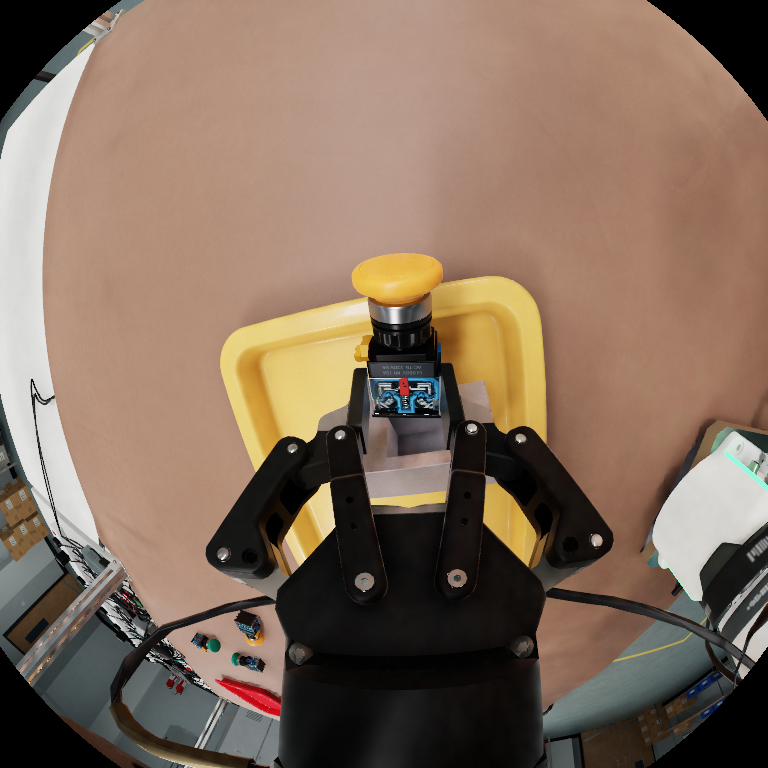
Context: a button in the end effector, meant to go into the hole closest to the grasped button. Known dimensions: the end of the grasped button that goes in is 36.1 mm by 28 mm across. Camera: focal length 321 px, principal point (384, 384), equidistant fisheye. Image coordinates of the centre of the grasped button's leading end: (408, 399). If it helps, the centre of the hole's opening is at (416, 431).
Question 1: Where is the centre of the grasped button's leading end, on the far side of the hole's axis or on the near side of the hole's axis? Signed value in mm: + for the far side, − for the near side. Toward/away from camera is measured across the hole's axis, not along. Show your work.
Leading end at (408, 399), hole at (416, 431)
Gap along the axis ≈ 30.1 mm
Pushed straight in, it lands at (419, 426)
Its miss has a component of 3.4 px to the far side
Scale that way ≈ 1.35 px/mm
Offset = 3.4 / 1.35 = 2.5 mm
So: 2.5
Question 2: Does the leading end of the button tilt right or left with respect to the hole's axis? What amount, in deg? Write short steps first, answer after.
Leading end at (408, 399)
50 mm back along its center line: (401, 319)
If it were straight, that would be at (381, 335)
The difference has a component of 25.0 px right
At about 2.22 px/mm, that's 25.0 / 2.22 = 11.3 mm
Its tail end leans asin(11.3 / 50) = 13° that way, so its leading end points left
So: Left, 13°
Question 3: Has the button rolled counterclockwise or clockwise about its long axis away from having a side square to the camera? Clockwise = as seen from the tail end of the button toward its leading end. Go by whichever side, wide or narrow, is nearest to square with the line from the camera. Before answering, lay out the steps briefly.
Across its leading end, its midline runs from (376, 399) to (441, 400)
Square to the camera, that would run from (375, 402) to (440, 397)
So it's rolled about 7° clockwise
So: Clockwise
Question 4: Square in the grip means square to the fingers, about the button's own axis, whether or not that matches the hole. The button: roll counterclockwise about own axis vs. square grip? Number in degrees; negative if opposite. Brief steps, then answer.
Across its leading end, its midline runs from (376, 399) to (441, 400)
Square in the fingers, that would run from (376, 402) to (440, 397)
So it's rolled about 7° clockwise
So: -7
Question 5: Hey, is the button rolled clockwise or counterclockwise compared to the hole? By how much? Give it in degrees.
Clockwise, 5°
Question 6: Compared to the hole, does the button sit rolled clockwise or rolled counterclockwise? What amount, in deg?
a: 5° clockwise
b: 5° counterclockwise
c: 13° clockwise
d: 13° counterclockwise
a
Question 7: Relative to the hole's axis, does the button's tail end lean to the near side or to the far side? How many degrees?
Far side, 8°
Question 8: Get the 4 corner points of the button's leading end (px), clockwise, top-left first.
(379, 383), (440, 383), (441, 418), (372, 417)
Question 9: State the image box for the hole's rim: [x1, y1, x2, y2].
[386, 406, 449, 457]
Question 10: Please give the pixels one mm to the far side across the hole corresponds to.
1.4
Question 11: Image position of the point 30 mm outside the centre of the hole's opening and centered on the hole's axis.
(405, 405)
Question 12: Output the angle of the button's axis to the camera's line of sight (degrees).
47°
